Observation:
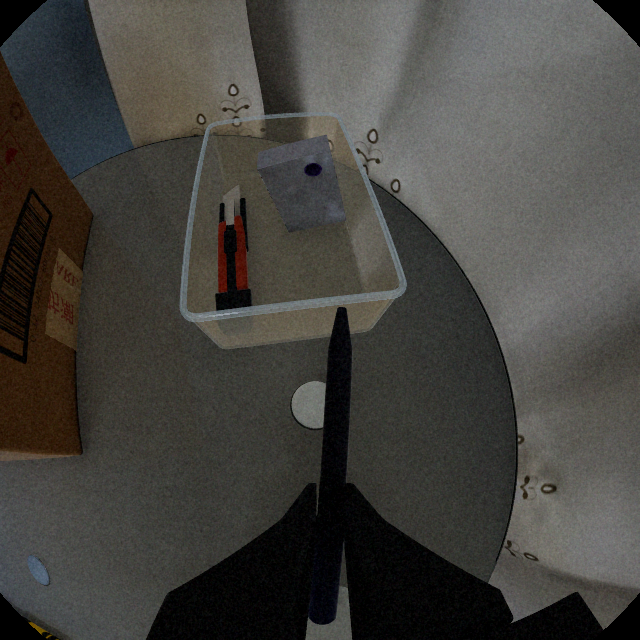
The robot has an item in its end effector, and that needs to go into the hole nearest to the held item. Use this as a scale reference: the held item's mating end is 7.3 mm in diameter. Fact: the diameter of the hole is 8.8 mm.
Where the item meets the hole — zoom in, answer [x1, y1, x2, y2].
[240, 110, 530, 400]
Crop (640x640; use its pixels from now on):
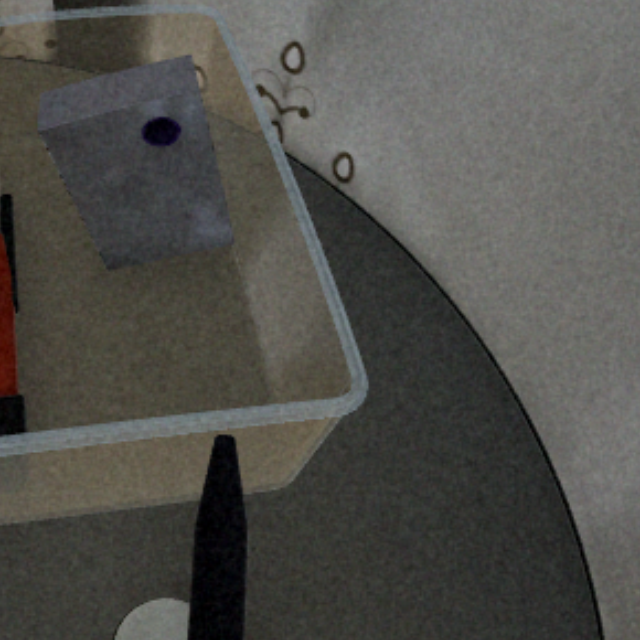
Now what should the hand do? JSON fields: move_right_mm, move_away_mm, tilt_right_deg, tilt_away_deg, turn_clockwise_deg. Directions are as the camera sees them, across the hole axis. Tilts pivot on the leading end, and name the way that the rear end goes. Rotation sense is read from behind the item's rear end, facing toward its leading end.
{"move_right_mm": -4.7, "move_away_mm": -2.5, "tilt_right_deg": 9, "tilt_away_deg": 0, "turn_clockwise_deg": 0}
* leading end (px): (225, 434)
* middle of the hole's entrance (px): (161, 132)
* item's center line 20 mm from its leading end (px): (220, 535)
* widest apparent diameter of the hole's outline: 33 px
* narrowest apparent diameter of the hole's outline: 25 px
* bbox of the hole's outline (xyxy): [144, 119, 177, 144]
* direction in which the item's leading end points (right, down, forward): [0.06, -0.93, 0.36]
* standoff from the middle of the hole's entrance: 88.6 mm
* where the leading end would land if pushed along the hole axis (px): (179, 136)
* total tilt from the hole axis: 9°
